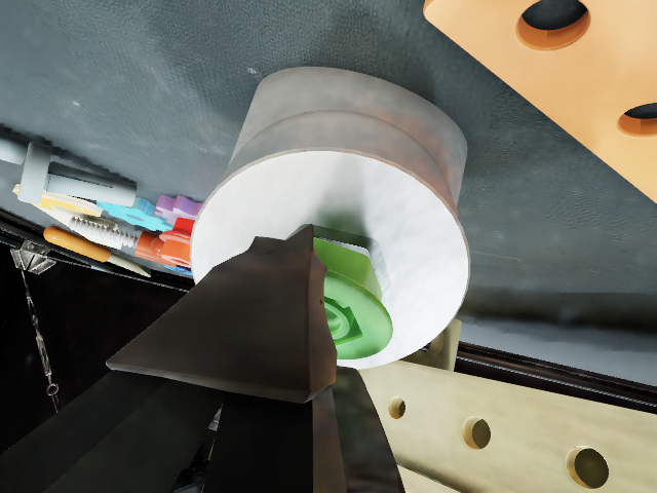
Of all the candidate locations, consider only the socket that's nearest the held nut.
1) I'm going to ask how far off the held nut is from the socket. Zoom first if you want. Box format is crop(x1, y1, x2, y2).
crop(230, 160, 460, 390)
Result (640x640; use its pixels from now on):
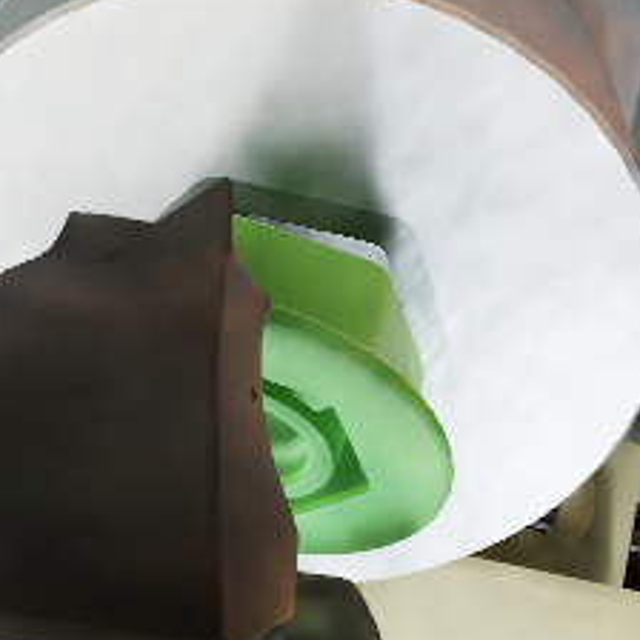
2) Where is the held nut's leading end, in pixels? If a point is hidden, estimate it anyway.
x=272, y=321
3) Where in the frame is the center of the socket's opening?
x=269, y=335
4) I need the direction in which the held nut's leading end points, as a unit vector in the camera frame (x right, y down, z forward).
[0.26, -0.73, 0.63]
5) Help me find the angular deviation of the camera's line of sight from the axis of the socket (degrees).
39.6
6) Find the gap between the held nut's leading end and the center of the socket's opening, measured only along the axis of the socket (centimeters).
0.59
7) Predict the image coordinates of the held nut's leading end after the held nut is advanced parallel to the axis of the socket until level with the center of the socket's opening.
x=277, y=279
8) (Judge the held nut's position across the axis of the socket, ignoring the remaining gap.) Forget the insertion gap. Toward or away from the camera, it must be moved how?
Away from the camera
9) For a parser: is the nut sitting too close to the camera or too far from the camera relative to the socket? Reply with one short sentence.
It is too close to the camera.
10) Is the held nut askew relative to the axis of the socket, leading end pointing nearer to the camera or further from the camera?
nearer
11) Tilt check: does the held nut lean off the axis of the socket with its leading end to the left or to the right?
right
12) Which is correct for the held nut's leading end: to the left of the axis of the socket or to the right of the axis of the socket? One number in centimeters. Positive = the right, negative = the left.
0.00
